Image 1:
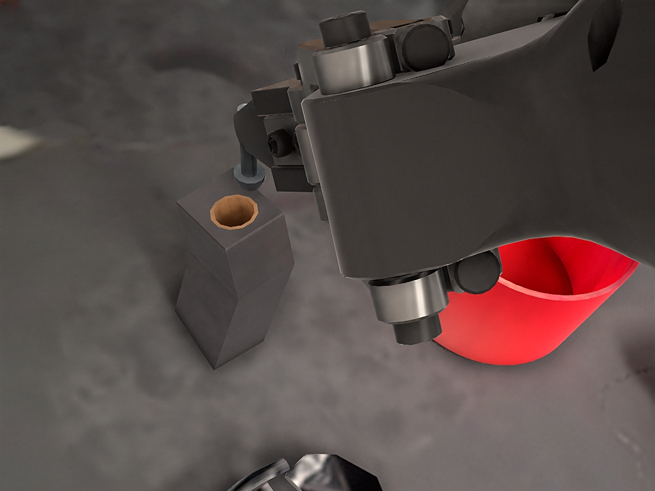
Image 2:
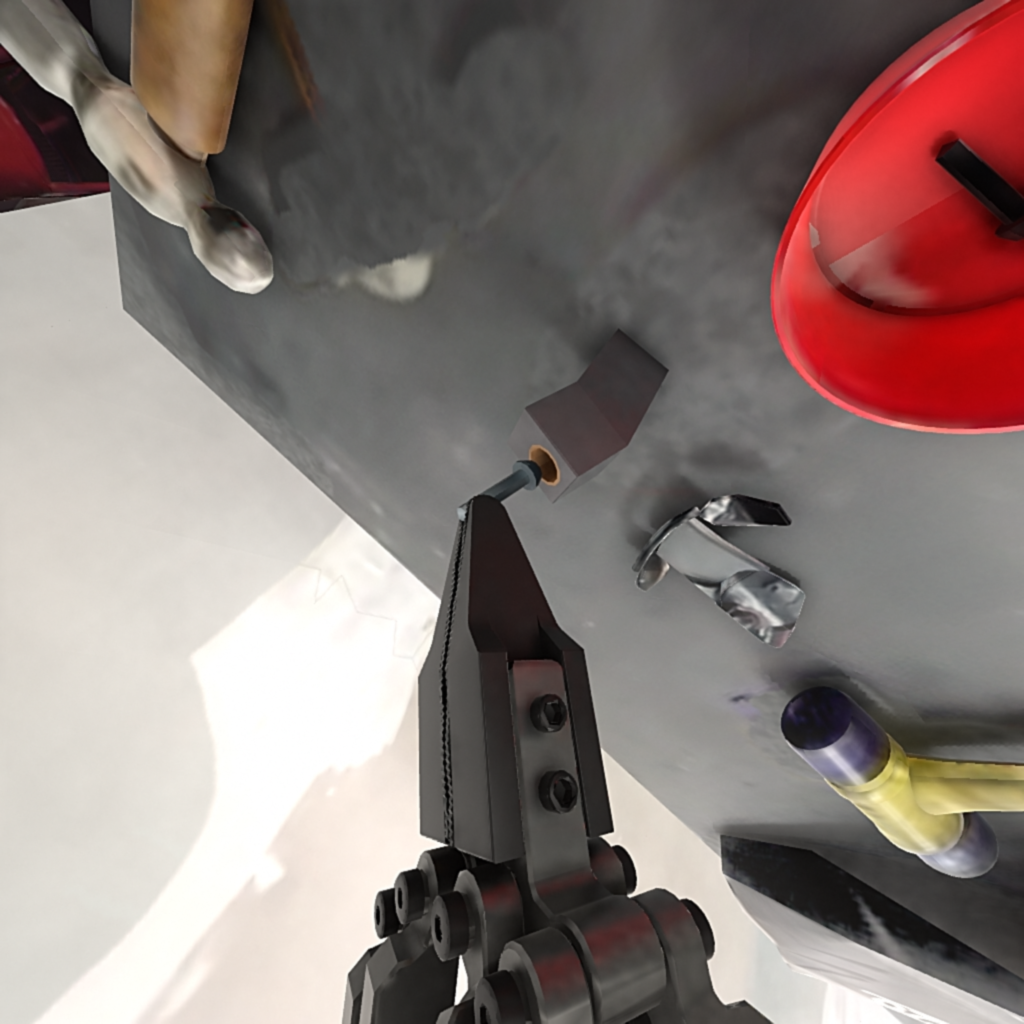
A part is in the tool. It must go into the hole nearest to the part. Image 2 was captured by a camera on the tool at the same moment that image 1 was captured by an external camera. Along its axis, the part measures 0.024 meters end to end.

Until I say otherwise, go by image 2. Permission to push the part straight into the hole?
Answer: Not yet. Swing the part's rear end 2.2° up in the image and 6.9° away from the camera, pivoting on its leading end. Move the part 5.3 mm away from the camera. Then slide it straight in.
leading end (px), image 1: (250, 184)
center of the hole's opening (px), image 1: (234, 211)
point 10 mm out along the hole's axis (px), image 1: (226, 181)
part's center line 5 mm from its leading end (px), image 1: (249, 168)
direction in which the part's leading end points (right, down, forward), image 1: [0.00, 0.69, 0.73]
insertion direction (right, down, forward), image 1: [0.12, 0.67, 0.73]
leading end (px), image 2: (535, 469)
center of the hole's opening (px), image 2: (543, 465)
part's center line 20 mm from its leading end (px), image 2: (471, 510)
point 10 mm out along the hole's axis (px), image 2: (513, 483)
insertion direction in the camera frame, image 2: [0.77, -0.47, 0.43]
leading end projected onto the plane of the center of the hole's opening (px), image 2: (553, 458)
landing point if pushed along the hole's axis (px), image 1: (254, 202)
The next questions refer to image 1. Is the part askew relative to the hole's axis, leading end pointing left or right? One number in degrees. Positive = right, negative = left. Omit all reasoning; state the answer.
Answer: -7.2
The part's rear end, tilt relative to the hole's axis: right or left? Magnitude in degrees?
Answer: right, 7.2°
